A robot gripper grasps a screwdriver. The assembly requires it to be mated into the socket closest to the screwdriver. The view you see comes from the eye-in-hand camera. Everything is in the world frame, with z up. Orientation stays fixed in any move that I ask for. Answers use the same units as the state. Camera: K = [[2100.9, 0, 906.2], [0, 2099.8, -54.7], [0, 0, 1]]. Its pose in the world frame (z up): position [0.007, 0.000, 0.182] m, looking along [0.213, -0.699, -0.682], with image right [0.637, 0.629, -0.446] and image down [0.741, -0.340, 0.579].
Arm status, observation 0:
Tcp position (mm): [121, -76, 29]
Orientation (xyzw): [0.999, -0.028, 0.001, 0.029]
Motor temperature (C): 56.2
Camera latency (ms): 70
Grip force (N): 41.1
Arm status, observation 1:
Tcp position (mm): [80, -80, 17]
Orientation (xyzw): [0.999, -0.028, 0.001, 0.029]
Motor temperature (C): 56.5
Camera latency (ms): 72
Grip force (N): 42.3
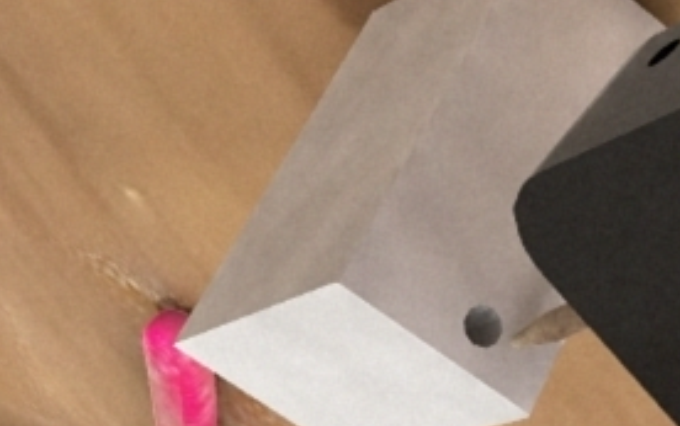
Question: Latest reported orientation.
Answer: [0.999, -0.028, 0.001, 0.029]
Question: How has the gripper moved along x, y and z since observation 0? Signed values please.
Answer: [-41, -4, -12]
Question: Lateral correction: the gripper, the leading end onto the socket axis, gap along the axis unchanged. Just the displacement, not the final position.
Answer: [-5, 0, 2]
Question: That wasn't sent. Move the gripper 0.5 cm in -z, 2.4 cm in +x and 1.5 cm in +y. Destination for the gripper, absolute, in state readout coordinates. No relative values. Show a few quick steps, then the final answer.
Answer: Now at [80, -80, 17]
Move by [24, 15, -5]
x: 80 + 24 = 104
y: -80 + 15 = -65
z: 17 - 5 = 12
Final answer: [104, -65, 12]
